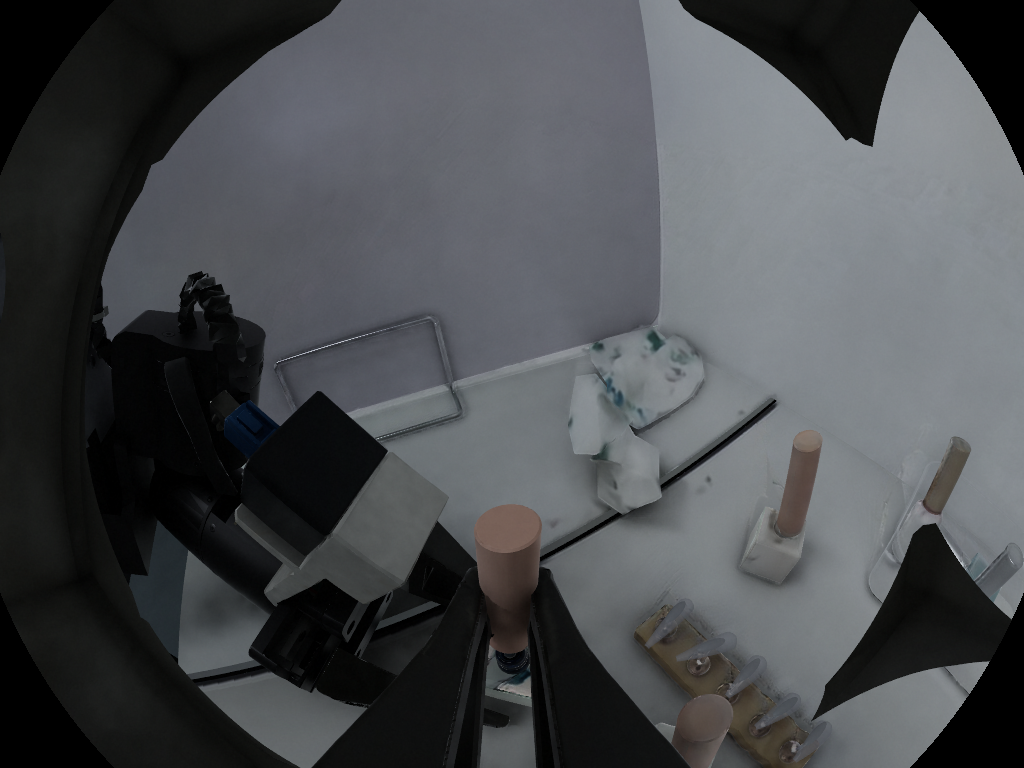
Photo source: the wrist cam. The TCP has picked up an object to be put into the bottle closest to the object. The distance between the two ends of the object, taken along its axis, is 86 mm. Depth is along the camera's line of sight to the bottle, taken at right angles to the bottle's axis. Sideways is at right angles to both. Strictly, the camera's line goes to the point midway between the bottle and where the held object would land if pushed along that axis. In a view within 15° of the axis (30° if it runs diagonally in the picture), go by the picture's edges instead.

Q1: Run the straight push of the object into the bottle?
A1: No. Tilt the object's tail end 6.1 degrees left, pivoting on its bottom. Move the object 2.0 mm farther from the camera. Then push it straight in.

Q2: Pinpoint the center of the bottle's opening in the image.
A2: (509, 651)

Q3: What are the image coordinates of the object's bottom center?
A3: (509, 653)

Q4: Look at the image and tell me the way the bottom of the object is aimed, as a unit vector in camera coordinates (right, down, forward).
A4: [0.00, 0.85, 0.53]

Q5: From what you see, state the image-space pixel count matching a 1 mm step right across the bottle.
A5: 2.6

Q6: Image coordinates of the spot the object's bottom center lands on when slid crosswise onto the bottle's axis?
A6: (509, 649)

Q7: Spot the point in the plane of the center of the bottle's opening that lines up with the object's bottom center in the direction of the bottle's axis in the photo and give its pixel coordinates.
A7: (510, 655)
